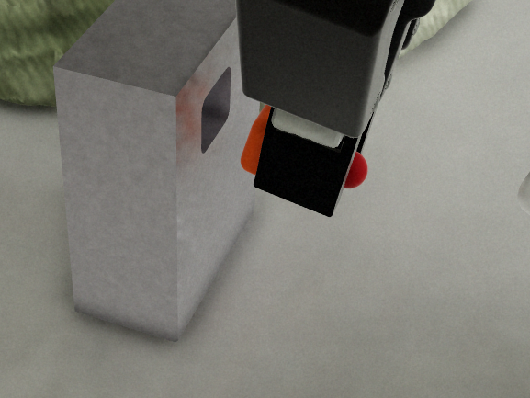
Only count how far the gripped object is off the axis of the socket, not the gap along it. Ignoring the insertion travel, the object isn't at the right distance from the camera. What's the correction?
Bring it closer to the camera.
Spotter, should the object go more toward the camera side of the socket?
Yes
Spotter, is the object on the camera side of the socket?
No
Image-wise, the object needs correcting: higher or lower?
Higher
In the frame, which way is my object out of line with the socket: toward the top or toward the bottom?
bottom
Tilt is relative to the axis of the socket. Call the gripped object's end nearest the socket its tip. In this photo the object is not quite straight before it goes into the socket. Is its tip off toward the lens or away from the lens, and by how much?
Toward the lens, 9°
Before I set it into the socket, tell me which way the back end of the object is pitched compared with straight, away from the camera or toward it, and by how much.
Away from the camera by 9°
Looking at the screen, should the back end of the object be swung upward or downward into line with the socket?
upward
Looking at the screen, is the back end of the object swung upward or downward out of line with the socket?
downward
